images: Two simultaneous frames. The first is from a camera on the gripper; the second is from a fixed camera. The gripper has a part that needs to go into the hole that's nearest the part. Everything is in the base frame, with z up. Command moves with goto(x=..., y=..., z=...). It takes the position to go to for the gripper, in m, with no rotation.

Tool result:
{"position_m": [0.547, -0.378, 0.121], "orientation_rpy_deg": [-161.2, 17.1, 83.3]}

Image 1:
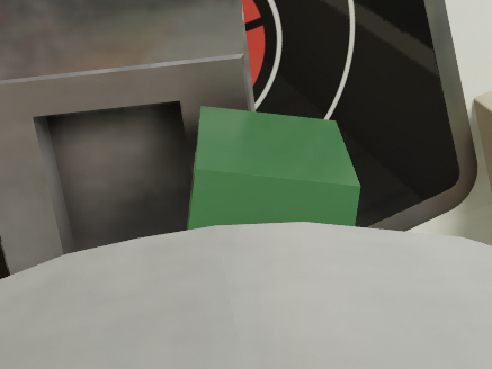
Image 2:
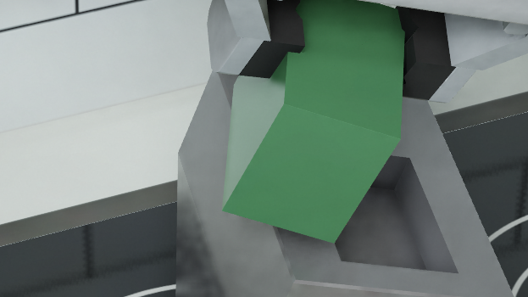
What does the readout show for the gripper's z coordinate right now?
0.121
